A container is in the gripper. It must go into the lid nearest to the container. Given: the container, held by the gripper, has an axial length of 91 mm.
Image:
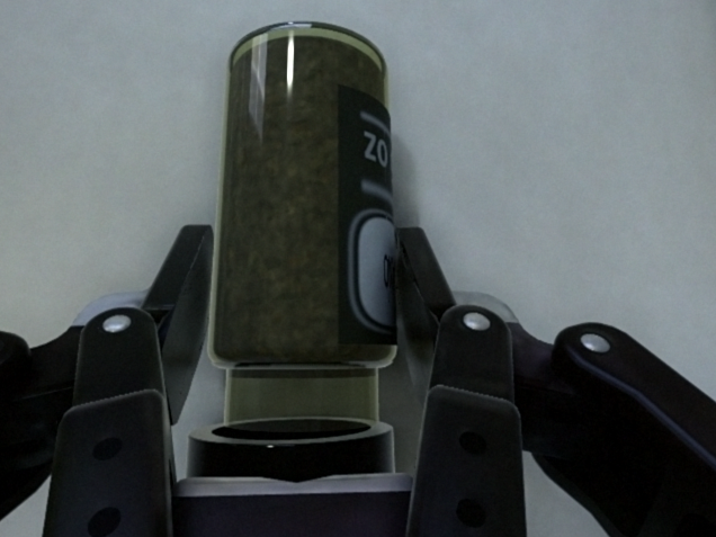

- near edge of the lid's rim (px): (291, 440)
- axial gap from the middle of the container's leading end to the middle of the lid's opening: 1 mm
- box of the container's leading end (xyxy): [224, 413, 378, 432]
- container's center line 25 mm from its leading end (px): (304, 309)
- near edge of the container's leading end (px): (302, 432)
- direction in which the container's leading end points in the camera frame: [0.01, 0.96, -0.26]
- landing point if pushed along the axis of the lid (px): (302, 426)
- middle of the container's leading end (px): (302, 421)
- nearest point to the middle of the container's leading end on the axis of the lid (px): (292, 422)
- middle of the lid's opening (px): (292, 428)
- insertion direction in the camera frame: [0.02, 0.97, -0.26]
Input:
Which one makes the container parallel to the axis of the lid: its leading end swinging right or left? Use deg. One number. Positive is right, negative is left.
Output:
1
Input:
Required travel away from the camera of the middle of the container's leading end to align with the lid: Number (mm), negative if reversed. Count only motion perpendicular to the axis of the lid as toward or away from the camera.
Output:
-2
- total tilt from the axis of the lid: 1°
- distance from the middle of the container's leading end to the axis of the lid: 3 mm
